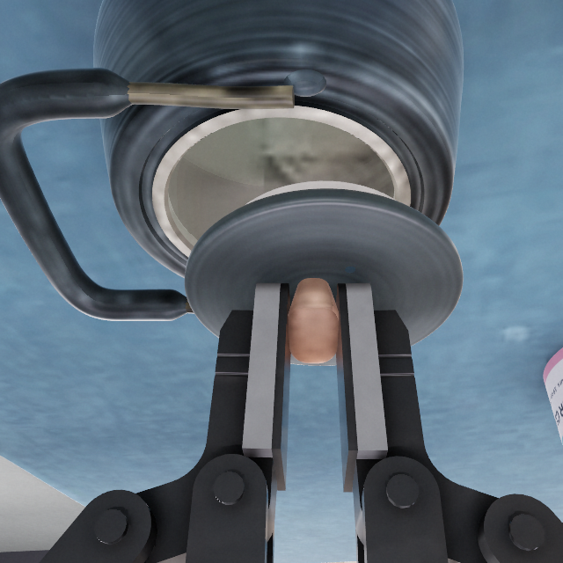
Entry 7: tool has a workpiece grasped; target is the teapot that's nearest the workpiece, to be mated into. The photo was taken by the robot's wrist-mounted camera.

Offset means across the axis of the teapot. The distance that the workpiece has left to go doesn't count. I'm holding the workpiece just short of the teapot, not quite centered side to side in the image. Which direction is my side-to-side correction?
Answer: Leftward.

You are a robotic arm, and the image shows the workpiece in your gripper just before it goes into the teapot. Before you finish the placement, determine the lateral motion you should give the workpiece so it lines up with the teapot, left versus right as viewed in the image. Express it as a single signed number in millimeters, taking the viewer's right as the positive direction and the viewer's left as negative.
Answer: -9.2 mm

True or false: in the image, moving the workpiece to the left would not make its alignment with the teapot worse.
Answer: True

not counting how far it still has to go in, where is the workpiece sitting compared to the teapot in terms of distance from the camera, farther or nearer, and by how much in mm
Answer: farther, 8.0 mm
